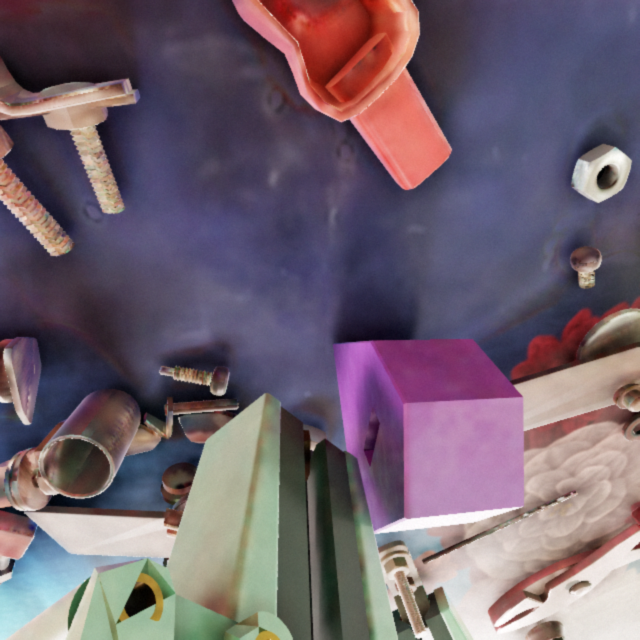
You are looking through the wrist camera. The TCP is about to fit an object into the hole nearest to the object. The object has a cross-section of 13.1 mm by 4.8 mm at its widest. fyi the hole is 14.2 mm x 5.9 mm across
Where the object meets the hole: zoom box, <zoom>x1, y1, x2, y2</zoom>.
<zoom>270, 370, 410, 510</zoom>
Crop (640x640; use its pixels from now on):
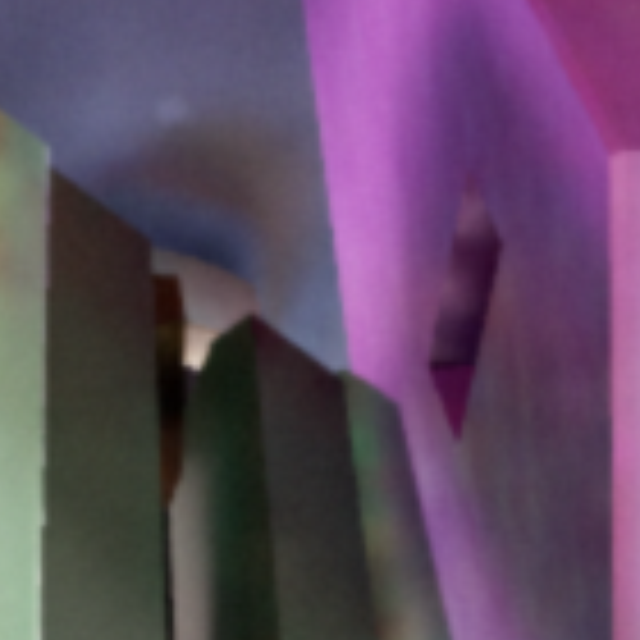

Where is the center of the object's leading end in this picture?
[179, 392]

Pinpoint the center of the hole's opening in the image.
[462, 308]

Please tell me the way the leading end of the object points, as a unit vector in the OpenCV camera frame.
[0.99, -0.03, 0.13]

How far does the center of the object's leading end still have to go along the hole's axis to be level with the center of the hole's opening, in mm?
13.8 mm

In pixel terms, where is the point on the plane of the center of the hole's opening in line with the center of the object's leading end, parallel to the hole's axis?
[421, 374]

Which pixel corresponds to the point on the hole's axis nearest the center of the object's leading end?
[207, 325]

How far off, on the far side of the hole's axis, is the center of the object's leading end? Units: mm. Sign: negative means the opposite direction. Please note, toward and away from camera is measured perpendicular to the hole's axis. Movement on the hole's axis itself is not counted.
8.3

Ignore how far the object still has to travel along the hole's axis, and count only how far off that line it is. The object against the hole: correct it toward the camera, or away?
toward the camera

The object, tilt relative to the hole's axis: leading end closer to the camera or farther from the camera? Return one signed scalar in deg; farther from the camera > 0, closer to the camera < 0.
-6
